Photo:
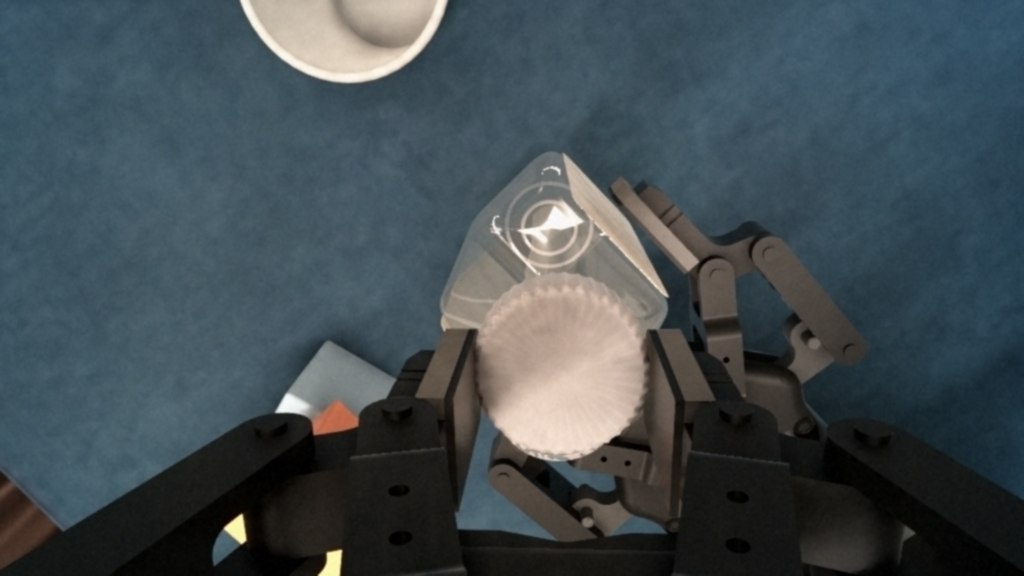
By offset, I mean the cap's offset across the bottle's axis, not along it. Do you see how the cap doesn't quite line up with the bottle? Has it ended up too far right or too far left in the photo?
It's ended up too far right.
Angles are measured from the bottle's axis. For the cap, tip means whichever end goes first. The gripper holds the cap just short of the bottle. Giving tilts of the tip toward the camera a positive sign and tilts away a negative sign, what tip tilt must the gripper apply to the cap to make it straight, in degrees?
+6°
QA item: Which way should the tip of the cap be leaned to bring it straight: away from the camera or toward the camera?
The tip should be leaned 6° toward the camera.
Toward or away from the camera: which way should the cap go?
Away from the camera
